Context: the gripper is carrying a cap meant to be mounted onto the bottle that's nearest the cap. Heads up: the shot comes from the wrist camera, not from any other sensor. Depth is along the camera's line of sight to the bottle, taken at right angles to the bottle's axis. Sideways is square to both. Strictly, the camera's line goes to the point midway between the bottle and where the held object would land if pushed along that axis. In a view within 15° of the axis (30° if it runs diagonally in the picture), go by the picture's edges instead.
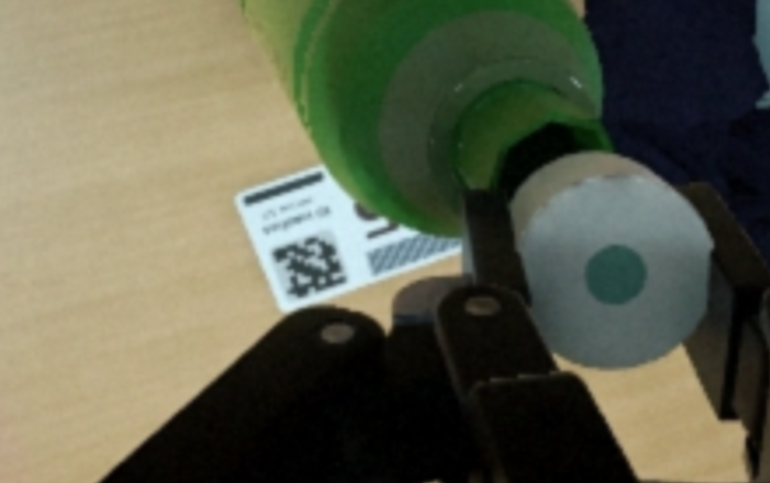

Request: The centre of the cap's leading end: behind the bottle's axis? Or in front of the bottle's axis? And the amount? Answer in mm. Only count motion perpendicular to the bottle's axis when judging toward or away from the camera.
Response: 8.4 mm behind

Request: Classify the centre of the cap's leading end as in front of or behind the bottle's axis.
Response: behind

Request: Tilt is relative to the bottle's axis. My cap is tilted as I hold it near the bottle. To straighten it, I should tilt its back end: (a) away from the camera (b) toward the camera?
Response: a

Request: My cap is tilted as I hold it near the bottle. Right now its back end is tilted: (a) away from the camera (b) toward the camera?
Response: b
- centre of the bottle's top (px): (554, 181)
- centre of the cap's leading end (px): (590, 239)
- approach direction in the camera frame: [-0.27, -0.33, 0.91]
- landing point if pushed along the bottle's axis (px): (572, 223)
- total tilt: 17.3°
